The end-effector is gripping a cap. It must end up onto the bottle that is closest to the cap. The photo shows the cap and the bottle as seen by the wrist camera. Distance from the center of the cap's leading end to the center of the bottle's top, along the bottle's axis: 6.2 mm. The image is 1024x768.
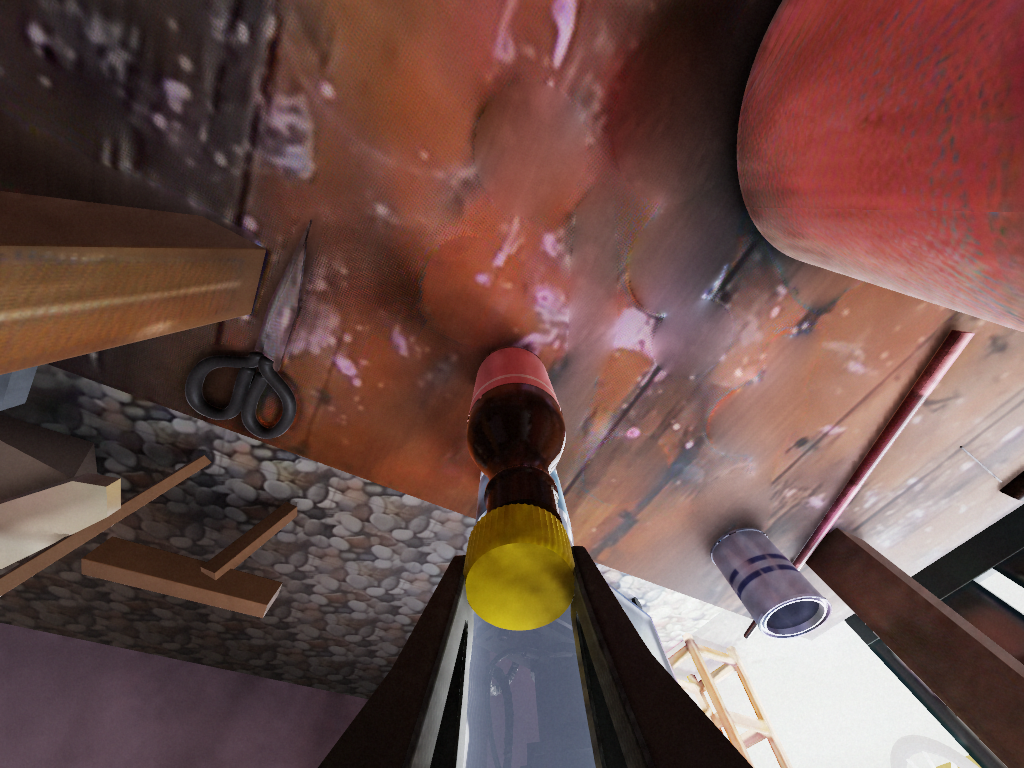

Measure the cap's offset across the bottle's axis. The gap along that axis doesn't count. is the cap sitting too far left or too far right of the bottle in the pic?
too far left

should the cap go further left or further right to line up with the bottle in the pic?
further right

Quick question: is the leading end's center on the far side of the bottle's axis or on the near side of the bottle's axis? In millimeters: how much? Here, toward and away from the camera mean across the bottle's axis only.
0.5 mm to the far side

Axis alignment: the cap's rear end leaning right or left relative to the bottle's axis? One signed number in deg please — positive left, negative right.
1

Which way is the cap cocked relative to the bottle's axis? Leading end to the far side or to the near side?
far side

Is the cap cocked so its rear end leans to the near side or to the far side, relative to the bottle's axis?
near side
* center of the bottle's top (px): x=523, y=528
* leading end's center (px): x=518, y=547
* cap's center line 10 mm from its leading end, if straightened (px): x=520, y=579
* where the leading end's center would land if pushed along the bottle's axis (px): x=517, y=530
